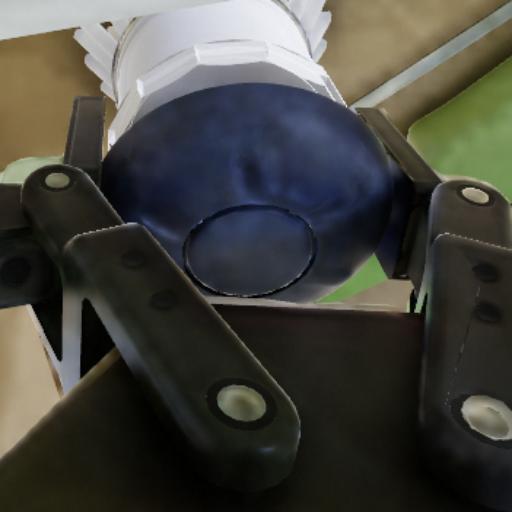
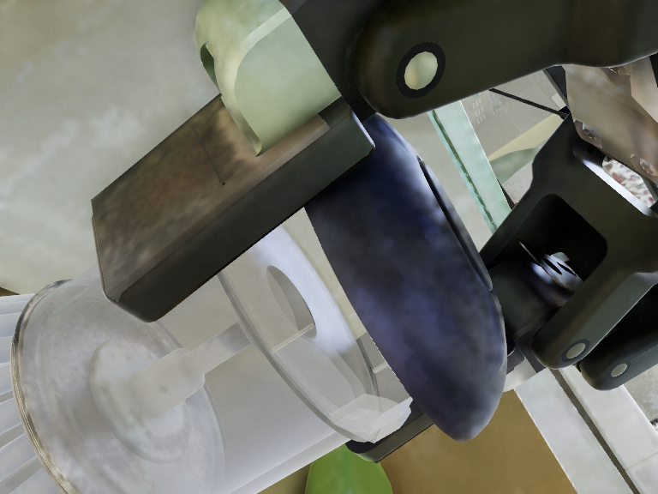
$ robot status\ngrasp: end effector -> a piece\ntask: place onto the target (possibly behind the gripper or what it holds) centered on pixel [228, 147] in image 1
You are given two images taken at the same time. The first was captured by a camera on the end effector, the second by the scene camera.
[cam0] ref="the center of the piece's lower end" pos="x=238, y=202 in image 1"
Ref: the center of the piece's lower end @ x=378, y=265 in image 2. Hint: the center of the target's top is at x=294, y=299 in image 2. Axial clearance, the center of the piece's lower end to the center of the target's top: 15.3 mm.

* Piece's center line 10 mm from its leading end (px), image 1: x=246, y=239
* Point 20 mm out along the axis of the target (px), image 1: x=241, y=203

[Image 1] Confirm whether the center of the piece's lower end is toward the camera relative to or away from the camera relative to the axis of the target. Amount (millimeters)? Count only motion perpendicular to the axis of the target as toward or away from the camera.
Away, 3 mm

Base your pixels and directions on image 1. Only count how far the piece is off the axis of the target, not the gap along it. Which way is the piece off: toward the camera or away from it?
Away from the camera, 3 mm.
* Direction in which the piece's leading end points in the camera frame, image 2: [-0.85, 0.46, 0.25]
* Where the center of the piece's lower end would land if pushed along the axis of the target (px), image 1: x=229, y=160

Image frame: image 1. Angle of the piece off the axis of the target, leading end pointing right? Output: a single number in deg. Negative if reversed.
1

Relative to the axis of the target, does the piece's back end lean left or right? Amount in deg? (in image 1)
Left, 1 degree
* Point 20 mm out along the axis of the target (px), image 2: x=394, y=234
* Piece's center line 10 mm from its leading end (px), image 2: x=434, y=236

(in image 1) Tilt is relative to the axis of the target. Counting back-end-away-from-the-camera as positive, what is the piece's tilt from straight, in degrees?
6 degrees

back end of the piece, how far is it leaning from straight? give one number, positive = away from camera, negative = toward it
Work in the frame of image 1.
+6°
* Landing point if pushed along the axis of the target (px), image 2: x=301, y=315
